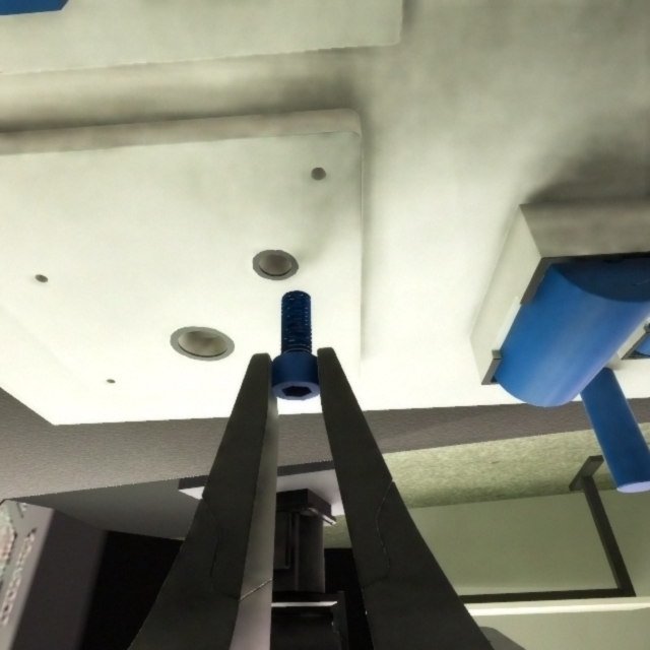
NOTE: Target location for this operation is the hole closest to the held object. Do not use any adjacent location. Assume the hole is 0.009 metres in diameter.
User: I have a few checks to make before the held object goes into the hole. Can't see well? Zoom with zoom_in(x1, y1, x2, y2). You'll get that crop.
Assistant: zoom_in(230, 230, 410, 410)
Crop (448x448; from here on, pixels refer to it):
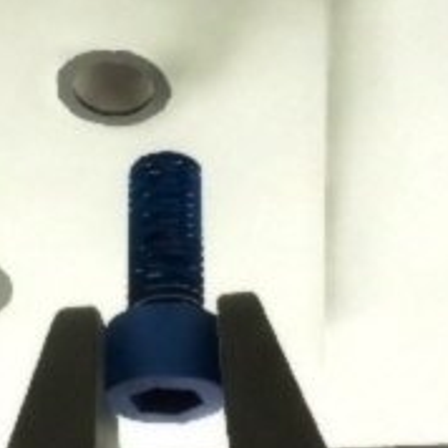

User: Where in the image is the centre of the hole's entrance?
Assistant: (113,89)

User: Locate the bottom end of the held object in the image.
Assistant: (165,169)

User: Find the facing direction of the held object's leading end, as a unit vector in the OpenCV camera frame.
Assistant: [-0.04, -0.85, 0.52]

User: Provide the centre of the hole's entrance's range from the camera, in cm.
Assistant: 12.7 cm

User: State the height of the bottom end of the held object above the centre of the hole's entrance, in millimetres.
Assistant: 8.7

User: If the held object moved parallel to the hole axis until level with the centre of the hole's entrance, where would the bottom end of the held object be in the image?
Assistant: (166,111)

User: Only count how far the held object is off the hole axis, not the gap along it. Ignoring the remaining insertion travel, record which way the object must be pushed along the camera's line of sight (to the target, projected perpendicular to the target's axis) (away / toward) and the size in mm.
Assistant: Toward, 3.3 mm

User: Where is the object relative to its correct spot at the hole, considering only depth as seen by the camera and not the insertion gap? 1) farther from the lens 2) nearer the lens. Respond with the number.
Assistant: 1

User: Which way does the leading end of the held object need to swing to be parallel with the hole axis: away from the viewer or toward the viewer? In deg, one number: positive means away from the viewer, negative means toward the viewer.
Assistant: 4

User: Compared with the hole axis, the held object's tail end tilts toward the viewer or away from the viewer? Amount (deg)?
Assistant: 4° away
